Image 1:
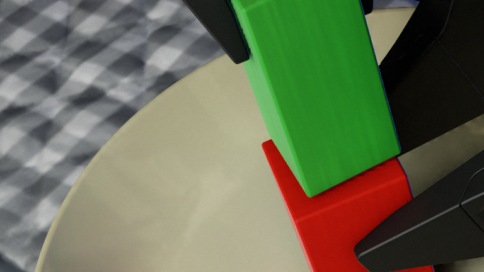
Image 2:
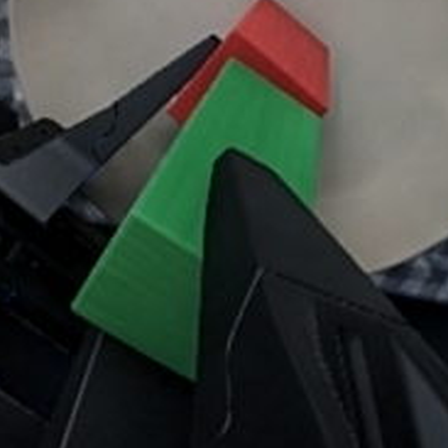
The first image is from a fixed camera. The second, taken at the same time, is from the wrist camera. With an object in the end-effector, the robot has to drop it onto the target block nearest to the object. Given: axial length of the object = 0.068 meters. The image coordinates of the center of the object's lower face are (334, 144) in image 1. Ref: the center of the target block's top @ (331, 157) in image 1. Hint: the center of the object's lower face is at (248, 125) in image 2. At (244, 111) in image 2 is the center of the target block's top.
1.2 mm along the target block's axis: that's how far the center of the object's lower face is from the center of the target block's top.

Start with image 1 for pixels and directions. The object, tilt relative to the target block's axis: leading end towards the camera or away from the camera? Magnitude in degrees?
0°
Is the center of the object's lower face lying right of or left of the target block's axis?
Right
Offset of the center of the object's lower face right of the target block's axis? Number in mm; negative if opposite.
2
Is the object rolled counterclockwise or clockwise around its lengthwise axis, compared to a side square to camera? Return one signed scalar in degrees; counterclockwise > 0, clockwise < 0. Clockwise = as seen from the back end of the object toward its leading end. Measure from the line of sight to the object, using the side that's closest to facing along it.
12
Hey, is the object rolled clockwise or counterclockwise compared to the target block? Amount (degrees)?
Counterclockwise, 6°
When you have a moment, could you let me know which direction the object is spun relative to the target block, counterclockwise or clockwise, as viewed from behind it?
Counterclockwise
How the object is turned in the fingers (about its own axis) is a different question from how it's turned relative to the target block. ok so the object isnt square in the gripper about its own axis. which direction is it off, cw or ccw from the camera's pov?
ccw
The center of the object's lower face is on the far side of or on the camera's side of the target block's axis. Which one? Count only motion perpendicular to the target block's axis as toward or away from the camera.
Far side
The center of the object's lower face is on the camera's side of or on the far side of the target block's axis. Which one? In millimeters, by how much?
Far side, 3 mm
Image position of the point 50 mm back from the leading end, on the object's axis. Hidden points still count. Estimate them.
(290, 8)
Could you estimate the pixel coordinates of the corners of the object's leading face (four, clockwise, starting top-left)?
(268, 135), (357, 91), (403, 153), (309, 200)
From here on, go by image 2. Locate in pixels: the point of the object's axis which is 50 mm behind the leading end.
(202, 244)
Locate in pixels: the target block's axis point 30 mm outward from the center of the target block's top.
(220, 167)
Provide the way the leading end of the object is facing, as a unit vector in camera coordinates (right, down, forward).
[0.24, -0.52, 0.82]
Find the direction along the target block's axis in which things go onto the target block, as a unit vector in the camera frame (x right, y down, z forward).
[0.24, -0.52, 0.82]
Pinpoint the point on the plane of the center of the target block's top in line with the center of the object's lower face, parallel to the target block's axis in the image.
(248, 123)
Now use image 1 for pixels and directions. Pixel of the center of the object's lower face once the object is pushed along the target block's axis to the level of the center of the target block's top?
(335, 147)
